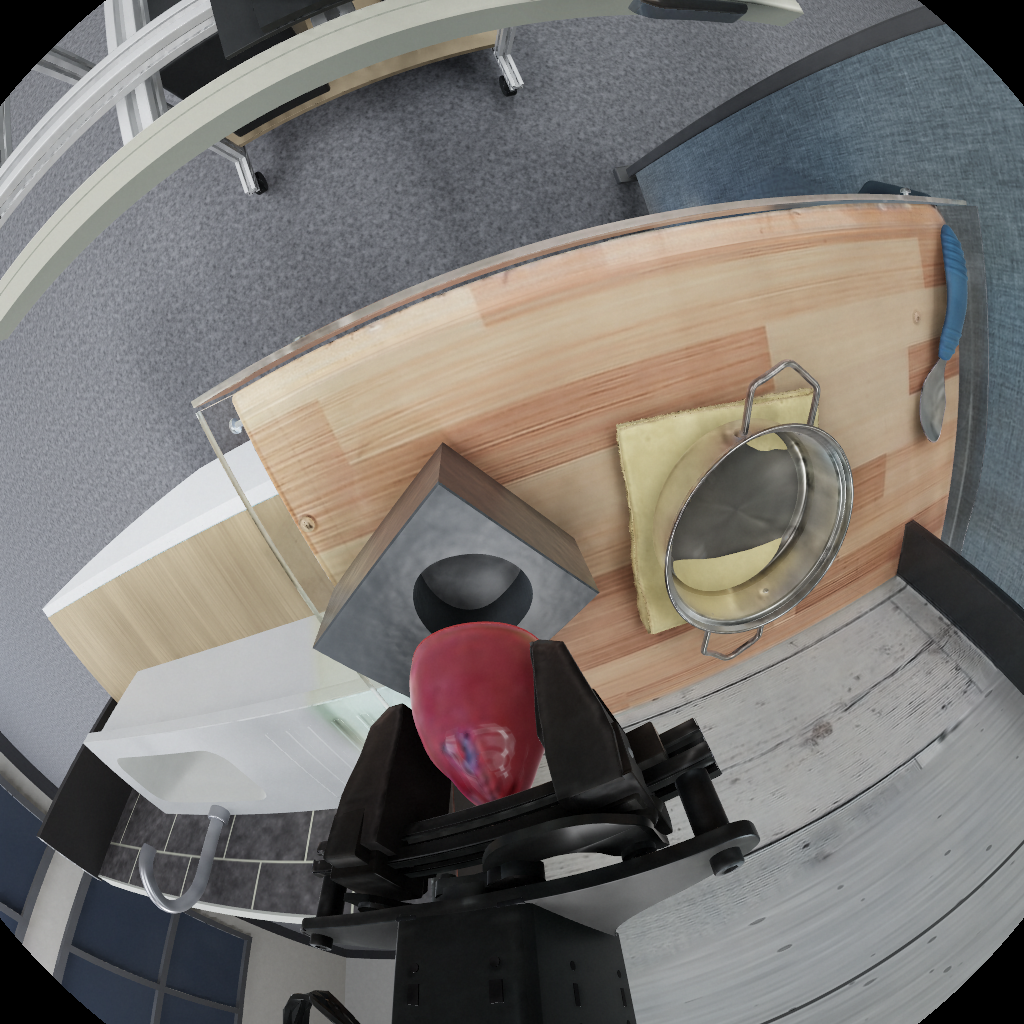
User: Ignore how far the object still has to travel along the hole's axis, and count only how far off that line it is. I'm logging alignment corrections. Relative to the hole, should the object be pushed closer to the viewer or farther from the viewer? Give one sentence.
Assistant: It should be pushed closer to the viewer.
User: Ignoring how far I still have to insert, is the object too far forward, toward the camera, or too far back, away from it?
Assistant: It's too far back.
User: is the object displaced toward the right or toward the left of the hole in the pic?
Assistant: toward the right
